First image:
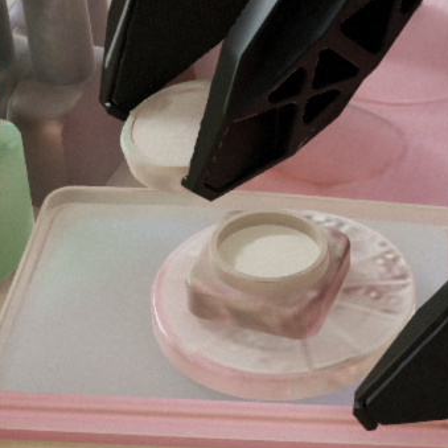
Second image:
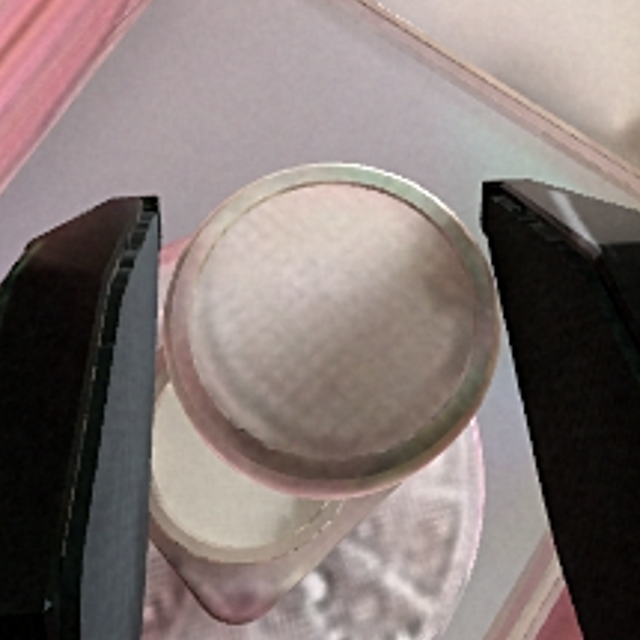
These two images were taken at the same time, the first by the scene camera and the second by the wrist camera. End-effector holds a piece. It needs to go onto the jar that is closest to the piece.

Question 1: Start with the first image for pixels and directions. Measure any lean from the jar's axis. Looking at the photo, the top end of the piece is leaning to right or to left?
left
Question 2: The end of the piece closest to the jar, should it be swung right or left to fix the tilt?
It should be swung left.
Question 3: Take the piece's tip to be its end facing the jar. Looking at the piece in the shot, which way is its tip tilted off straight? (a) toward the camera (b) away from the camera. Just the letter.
b
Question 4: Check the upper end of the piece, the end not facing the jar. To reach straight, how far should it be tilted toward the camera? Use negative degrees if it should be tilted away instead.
-2.3°
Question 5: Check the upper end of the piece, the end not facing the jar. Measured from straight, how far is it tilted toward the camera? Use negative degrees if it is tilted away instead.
2.3°
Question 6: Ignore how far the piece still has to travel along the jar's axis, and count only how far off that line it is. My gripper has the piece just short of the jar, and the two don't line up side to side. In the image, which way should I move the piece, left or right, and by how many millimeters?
Right, 12.9 mm
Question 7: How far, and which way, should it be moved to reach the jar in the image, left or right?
12.9 mm right
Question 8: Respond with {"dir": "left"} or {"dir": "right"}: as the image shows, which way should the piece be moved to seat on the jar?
{"dir": "right"}
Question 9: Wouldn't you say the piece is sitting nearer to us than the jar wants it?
No
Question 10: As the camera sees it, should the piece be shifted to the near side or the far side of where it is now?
the near side
